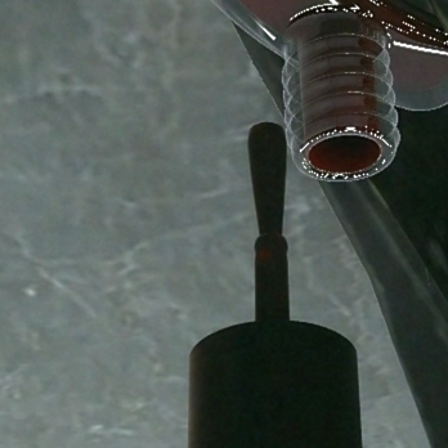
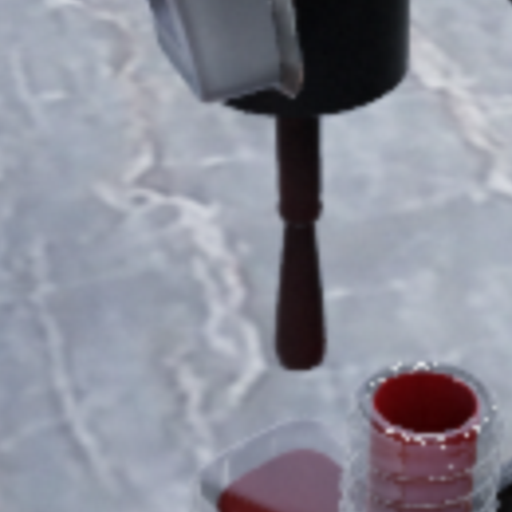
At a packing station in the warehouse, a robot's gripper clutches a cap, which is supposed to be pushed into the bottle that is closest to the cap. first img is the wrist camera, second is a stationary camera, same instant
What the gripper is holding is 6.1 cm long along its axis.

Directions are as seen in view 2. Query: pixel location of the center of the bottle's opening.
(425, 401)
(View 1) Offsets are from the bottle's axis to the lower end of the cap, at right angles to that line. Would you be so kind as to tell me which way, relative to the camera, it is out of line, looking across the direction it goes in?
Toward the camera
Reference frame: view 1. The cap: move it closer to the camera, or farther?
Farther
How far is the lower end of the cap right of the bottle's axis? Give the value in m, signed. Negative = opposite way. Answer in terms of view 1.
-0.0078
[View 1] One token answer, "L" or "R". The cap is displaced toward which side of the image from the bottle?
L
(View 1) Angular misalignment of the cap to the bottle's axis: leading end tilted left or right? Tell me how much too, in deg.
0.3° right
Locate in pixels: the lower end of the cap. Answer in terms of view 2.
(300, 362)
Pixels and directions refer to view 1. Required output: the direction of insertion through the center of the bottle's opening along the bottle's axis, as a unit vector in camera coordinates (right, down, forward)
[-0.03, -0.83, 0.55]
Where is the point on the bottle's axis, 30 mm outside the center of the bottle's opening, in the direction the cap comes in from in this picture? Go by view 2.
(442, 39)
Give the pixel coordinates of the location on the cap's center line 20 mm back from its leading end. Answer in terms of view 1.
(270, 308)
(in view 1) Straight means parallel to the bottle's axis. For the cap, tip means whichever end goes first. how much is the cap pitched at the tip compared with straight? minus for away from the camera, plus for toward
-2.3°
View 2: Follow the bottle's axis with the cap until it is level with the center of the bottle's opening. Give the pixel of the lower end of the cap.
(300, 366)
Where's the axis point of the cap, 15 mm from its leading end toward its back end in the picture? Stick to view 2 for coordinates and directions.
(296, 189)
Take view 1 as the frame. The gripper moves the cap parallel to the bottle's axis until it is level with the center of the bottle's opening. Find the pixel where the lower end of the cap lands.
(266, 125)
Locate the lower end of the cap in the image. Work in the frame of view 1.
(266, 128)
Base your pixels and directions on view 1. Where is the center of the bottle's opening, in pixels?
(344, 154)
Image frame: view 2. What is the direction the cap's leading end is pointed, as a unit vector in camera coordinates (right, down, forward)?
[-0.01, 0.78, 0.62]
